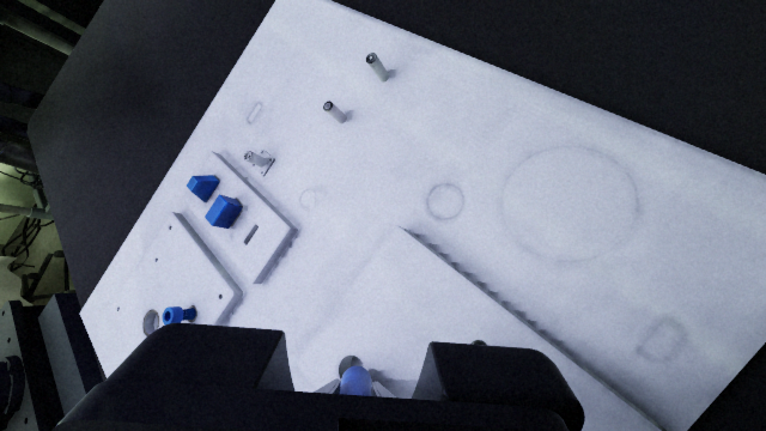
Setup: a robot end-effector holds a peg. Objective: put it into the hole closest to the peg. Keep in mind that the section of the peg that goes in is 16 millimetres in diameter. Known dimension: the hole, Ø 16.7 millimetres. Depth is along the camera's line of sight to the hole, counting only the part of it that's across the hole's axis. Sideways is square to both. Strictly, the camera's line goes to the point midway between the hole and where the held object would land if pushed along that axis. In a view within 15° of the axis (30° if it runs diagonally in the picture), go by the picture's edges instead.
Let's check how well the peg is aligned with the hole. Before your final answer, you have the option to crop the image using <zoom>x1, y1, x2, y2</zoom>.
<zoom>280, 310, 400, 430</zoom>
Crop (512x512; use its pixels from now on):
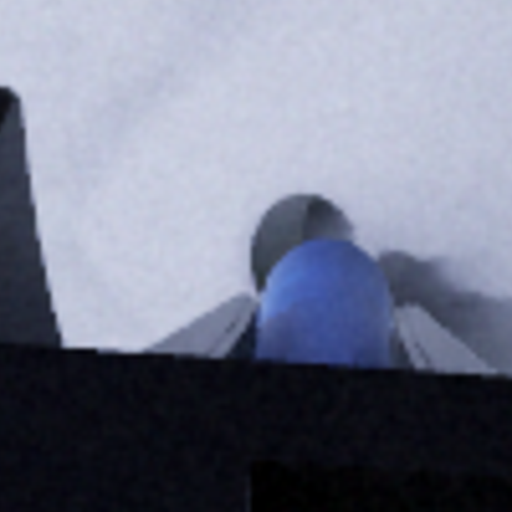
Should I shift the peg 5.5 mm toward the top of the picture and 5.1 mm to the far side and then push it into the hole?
Not yet. Swing the peg's tail end 15° toward the top of the picture and 23° to the far side, pivoting on its leading end. Then make that move, and guide it straight in.
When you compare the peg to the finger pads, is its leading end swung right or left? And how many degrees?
0°
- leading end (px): (326, 305)
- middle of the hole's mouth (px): (305, 263)
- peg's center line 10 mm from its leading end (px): (323, 335)
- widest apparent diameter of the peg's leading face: 139 px
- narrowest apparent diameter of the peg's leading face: 128 px
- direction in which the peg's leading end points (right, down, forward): [-0.05, 0.16, 0.99]
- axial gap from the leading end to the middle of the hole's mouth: 7.2 mm
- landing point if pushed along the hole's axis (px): (353, 290)
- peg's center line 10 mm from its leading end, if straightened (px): (285, 329)
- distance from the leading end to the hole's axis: 7.5 mm
